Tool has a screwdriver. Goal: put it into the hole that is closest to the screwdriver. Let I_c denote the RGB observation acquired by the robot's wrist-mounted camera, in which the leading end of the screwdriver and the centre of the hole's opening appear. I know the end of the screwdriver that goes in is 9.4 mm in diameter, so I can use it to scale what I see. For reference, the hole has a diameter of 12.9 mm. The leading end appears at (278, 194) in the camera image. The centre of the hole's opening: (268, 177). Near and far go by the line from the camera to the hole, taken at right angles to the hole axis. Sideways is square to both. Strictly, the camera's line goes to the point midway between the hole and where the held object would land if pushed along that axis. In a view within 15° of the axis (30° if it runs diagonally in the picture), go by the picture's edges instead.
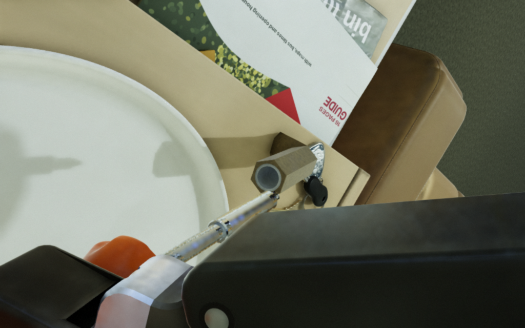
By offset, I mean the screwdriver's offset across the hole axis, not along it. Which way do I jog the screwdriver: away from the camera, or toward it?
away
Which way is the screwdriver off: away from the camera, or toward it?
toward
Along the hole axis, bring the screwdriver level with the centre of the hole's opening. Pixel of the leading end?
(296, 183)
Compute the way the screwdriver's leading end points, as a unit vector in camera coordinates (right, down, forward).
[0.43, -0.19, 0.88]
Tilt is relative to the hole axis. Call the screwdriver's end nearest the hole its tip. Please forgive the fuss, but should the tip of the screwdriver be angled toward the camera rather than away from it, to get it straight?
No
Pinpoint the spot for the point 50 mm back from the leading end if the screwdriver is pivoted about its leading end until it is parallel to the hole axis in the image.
(231, 223)
